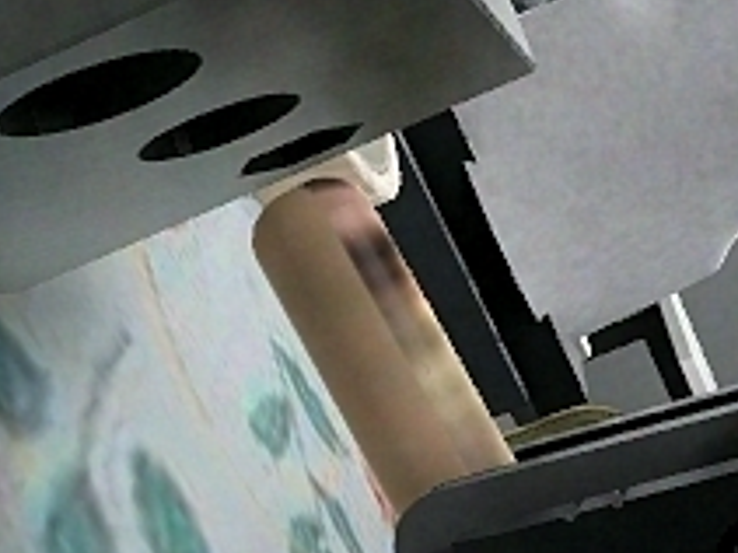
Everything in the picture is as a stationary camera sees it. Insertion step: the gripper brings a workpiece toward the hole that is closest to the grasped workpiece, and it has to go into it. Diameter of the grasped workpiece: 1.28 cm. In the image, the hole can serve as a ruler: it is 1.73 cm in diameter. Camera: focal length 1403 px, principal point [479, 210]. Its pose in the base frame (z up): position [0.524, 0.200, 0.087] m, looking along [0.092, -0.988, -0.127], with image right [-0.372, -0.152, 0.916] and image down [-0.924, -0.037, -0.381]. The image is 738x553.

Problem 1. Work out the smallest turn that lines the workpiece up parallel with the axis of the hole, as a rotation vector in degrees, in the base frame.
[0, -8, 0]

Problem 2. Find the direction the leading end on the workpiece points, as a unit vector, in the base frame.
[0.99, -0.01, -0.14]

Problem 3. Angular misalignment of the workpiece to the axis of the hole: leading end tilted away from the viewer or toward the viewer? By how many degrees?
2 deg away

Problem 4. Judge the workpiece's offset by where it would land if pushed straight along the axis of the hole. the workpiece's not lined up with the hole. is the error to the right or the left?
to the right

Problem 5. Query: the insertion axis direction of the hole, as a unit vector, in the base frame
[1.00, 0.00, 0.00]

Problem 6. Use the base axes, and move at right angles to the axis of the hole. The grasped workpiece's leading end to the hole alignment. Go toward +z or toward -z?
-z

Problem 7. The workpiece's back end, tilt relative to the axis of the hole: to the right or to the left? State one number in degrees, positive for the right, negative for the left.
7
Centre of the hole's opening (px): [220, 128]
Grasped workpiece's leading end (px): [292, 191]
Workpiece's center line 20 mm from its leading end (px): [389, 367]
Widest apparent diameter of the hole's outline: 173 px
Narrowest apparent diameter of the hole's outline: 37 px
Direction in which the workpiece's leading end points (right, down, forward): [-0.49, -0.86, 0.12]
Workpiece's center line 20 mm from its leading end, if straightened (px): [365, 378]
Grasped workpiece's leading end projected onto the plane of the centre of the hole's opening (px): [260, 109]
